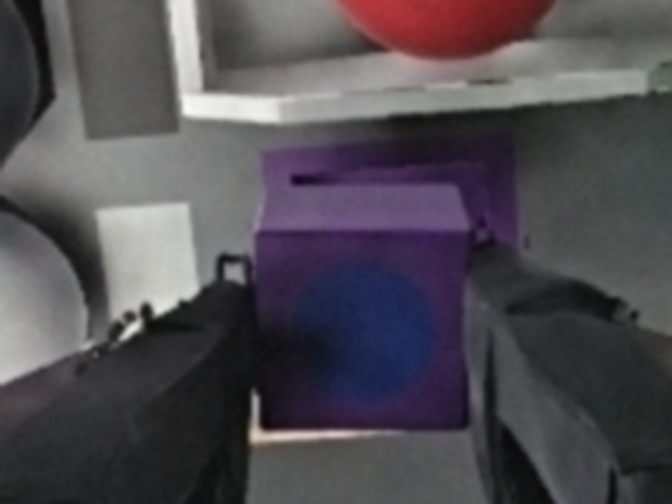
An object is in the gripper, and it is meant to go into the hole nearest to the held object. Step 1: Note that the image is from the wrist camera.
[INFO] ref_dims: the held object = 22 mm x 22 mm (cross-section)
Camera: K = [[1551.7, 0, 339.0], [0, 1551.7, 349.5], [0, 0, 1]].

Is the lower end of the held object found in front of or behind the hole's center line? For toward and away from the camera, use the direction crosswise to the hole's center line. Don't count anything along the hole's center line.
In front
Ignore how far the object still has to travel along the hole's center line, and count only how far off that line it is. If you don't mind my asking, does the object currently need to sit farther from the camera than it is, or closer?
farther
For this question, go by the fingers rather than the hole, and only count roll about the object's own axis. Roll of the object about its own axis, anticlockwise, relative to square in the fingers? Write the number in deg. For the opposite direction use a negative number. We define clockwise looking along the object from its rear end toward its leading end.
-2
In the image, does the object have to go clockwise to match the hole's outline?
No.
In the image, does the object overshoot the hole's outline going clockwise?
Yes.
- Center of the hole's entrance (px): (395, 262)
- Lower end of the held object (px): (361, 276)
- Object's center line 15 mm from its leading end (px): (362, 314)
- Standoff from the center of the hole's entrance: 21.2 mm
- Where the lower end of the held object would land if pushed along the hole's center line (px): (363, 229)
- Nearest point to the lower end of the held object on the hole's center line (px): (396, 313)
